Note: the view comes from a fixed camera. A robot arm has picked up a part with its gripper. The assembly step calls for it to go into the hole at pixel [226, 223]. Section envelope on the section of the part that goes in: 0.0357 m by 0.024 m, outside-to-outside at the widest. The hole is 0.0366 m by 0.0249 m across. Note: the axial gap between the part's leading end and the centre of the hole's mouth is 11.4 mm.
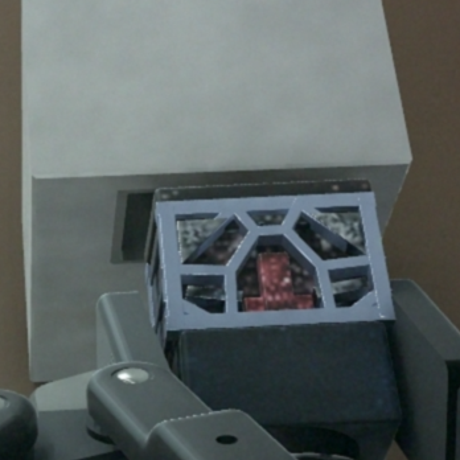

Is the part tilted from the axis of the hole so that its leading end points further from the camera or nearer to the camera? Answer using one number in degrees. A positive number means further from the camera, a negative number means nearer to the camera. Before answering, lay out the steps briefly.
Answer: If it were straight, the part would be seen about 62° from end-on
It's seen about 61° from end-on
Its tail end leans 62 - 61 = 1° nearer to the camera, so its leading end points further from the camera
=> 1
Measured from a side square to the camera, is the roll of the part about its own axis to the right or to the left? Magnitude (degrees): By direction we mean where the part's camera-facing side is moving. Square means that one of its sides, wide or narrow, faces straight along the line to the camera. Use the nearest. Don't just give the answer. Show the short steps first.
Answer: Across its leading end, its midline runs from (148, 220) to (362, 211)
Square to the camera, that would run from (148, 231) to (364, 200)
So it's rolled about 11° to the right
=> 11° right
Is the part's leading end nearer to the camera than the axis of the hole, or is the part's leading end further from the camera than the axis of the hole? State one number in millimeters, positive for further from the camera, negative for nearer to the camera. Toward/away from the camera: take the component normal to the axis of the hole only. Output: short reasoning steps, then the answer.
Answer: Leading end at (255, 216), hole at (226, 223)
Gap along the axis ≈ 11.4 mm
Pushed straight in, it lands at (247, 156)
Its miss has a component of 64.4 px nearer to the camera
Scale that way ≈ 2.86 px/mm
Offset = 64.4 / 2.86 = 22.5 mm
=> -22.5
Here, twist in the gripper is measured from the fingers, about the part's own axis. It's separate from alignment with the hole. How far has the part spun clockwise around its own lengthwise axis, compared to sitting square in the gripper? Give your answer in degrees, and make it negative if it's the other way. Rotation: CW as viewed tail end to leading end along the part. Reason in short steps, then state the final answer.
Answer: Across its leading end, its midline runs from (148, 220) to (362, 211)
Square in the fingers, that would run from (148, 220) to (362, 211)
So it's rolled about 0°
=> 0
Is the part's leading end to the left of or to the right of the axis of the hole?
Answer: right
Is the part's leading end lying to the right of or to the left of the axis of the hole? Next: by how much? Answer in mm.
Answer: 5.1 mm right
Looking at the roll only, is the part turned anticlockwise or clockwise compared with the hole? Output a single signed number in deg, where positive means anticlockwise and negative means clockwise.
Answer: 0
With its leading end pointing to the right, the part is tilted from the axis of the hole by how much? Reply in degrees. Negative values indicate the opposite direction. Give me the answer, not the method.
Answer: -1
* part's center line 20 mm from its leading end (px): (271, 327)
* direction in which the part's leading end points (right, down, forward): [-0.06, -0.84, 0.53]
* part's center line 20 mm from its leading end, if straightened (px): (270, 327)
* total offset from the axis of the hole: 23.1 mm
